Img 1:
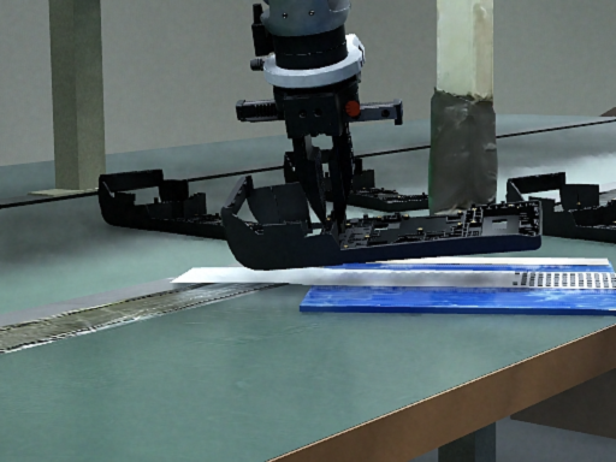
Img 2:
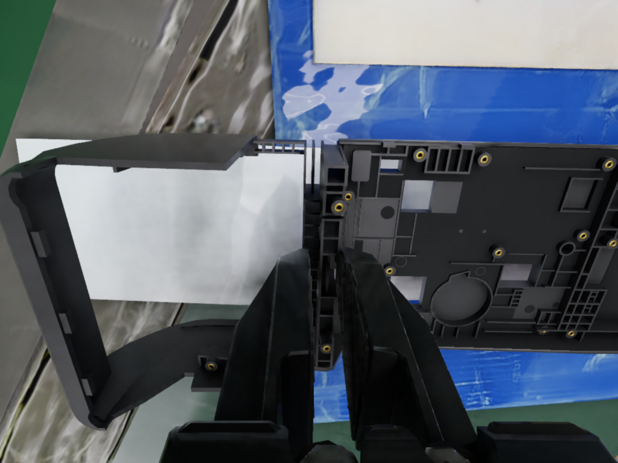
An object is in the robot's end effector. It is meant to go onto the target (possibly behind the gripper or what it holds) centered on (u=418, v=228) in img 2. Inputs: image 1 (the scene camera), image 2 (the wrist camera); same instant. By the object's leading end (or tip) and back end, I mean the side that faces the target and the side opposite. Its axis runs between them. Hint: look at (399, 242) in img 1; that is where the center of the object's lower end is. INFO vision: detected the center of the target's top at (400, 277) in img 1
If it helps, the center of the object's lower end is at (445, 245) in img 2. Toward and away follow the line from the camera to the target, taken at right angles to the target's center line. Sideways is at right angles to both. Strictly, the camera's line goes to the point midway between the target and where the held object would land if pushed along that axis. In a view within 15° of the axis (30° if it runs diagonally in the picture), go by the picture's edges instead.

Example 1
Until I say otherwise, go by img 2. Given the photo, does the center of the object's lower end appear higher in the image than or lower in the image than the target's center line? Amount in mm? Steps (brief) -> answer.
Leading end at (445, 245), target at (418, 228)
Gap along the axis ≈ 25.0 mm
Pushed straight on, it lands at (418, 230)
Its miss has a component of 2.0 px toward the bottom of the picture
Scale that way ≈ 2.34 px/mm
Offset = 2.0 / 2.34 = 0.9 mm
So: 0.9 mm lower
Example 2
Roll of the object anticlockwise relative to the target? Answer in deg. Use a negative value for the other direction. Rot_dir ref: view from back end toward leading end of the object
0
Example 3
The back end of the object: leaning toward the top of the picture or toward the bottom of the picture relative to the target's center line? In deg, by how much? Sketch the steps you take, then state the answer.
Leading end at (445, 245)
30 mm back along its center line: (484, 293)
If it were straight, that would be at (497, 273)
The difference has a component of 24.2 px toward the bottom of the picture
At about 3.59 px/mm, that's 24.2 / 3.59 = 6.7 mm
Its back end leans asin(6.7 / 30) = 13° that way, so its leading end points toward the top of the picture
So: 13° down
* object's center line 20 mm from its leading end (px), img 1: (396, 215)
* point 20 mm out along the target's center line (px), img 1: (399, 249)
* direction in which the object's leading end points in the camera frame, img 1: [0.13, 0.94, 0.32]
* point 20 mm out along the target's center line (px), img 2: (439, 239)
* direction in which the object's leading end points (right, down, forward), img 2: [0.00, -0.42, 0.91]
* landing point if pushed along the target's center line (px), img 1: (399, 277)
